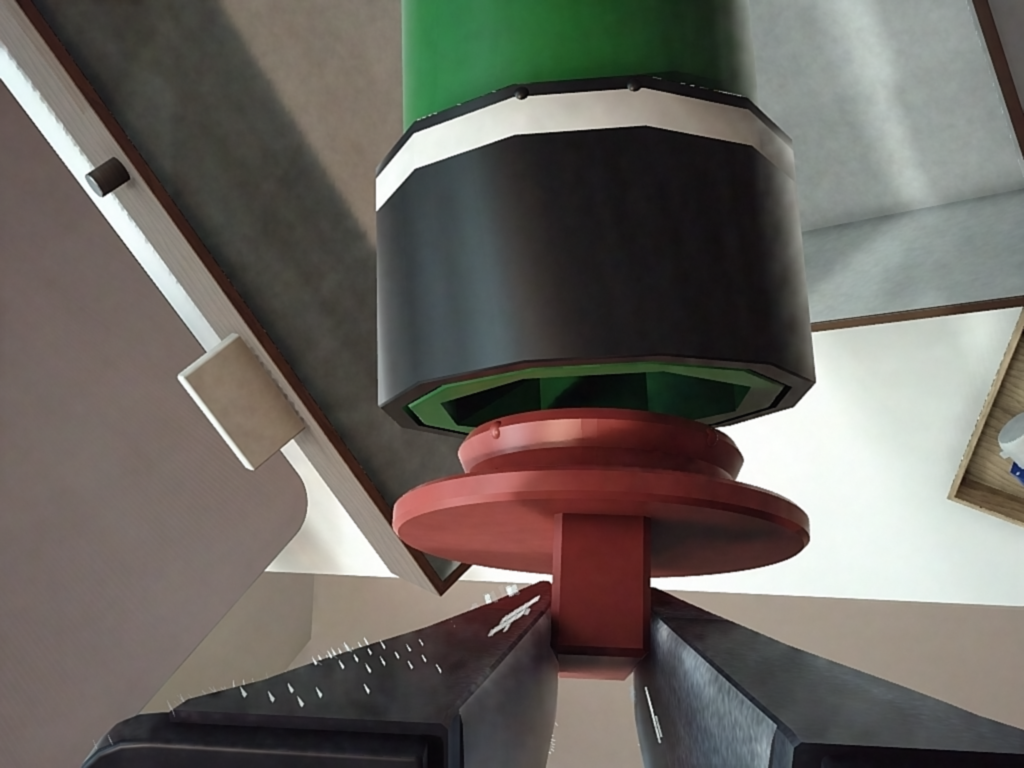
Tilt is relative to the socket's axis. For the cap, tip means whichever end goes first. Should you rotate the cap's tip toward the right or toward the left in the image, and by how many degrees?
Toward the left, 4.2°
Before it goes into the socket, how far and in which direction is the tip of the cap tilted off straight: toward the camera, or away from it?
7.2° away from the camera
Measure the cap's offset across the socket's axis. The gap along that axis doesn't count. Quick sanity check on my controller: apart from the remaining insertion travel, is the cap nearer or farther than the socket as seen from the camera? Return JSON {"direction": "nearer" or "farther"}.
{"direction": "farther"}
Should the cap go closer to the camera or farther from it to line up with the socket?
Closer
